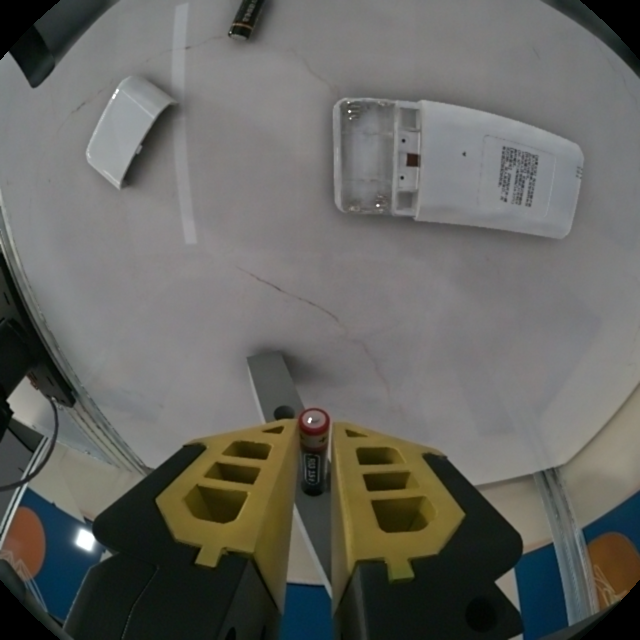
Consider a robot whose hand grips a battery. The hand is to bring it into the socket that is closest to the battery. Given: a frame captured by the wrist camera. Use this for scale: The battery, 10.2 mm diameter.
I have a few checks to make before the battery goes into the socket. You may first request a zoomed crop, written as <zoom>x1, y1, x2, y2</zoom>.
<zoom>270, 430, 370, 530</zoom>
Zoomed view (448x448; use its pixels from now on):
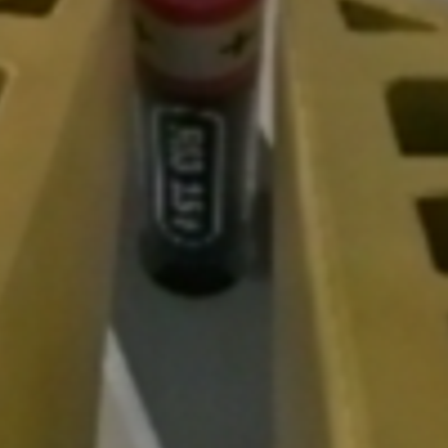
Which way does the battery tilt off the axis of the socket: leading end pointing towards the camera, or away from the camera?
towards
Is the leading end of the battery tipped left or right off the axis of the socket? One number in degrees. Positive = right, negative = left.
+1
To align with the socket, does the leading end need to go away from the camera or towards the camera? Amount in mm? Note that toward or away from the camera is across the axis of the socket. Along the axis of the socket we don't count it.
towards, 2 mm
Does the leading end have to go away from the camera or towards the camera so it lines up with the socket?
towards
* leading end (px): (197, 222)
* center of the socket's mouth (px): (195, 247)
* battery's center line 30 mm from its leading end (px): (197, 55)
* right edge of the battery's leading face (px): (250, 224)
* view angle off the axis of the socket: 21°
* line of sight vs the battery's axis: 26°
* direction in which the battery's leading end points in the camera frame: [-0.02, 0.85, 0.52]
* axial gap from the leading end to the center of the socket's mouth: 3 mm
